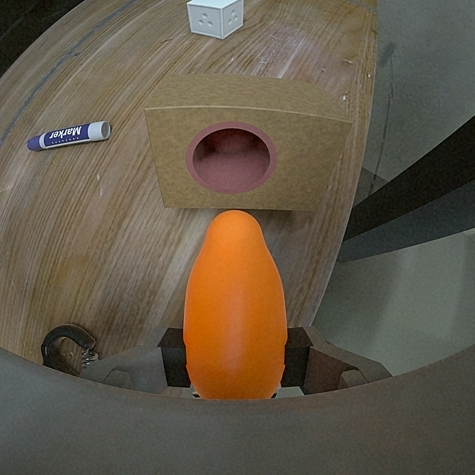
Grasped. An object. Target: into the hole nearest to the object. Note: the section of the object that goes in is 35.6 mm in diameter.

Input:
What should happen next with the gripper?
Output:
Tilt the object's rear end 24° toward the camera, pivoting on its leading end. Then push it straight in.
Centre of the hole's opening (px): (231, 161)
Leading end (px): (234, 211)
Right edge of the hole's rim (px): (270, 161)
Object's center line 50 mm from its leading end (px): (235, 345)
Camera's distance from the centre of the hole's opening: 11.3 cm
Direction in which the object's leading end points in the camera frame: [-0.01, -0.98, 0.19]
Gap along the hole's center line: 32 mm
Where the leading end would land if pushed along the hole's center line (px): (232, 161)
